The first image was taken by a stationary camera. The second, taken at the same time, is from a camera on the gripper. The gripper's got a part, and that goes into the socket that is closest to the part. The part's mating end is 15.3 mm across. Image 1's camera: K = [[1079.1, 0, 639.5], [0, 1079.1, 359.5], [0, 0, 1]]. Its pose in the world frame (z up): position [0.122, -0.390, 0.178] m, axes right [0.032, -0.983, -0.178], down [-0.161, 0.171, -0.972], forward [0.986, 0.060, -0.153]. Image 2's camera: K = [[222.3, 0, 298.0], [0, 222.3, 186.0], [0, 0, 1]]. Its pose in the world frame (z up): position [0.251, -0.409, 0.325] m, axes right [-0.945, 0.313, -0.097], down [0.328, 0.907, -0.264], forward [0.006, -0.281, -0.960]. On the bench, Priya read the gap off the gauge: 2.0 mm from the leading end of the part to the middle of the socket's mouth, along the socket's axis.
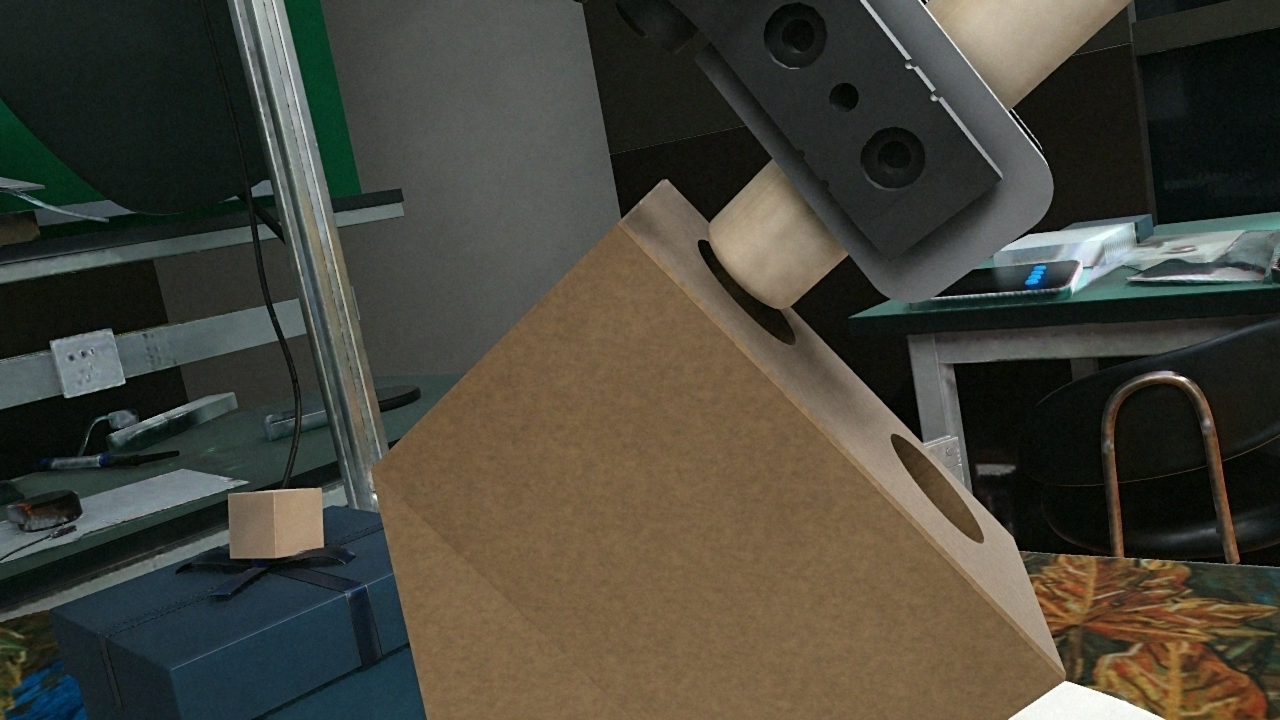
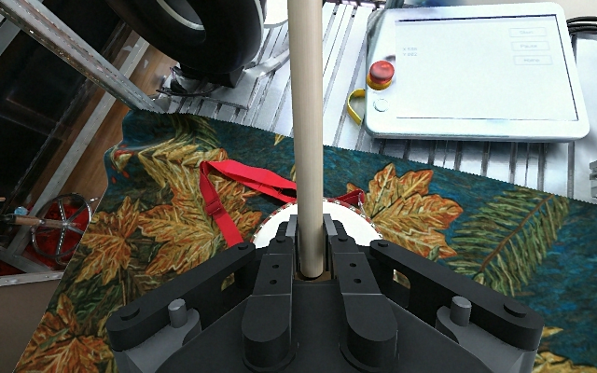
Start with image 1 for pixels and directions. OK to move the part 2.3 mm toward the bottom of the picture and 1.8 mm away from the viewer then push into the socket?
Not yet. Tilt the part's back end 6 degrees away from the viewer, pivoting on its leading end. Then make that move, and push it straight in.
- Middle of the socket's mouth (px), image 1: (747, 291)
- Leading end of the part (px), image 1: (744, 270)
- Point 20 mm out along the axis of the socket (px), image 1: (863, 185)
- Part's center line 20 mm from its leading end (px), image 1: (859, 160)
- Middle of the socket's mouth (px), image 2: (309, 271)
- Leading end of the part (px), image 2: (311, 270)
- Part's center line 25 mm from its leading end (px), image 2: (310, 238)
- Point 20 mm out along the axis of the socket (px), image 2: (305, 246)
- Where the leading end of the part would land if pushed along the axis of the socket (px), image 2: (312, 273)
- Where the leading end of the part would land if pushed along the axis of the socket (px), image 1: (733, 280)

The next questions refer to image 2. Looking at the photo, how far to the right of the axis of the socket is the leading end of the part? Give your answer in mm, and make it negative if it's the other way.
1.7

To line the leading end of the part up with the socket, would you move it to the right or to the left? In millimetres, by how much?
1.7 mm left

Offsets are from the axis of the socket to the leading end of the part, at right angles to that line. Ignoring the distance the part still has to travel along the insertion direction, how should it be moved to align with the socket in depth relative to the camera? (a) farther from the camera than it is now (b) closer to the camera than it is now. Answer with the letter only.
a

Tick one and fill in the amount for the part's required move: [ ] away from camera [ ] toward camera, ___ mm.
Away from camera, 2.5 mm
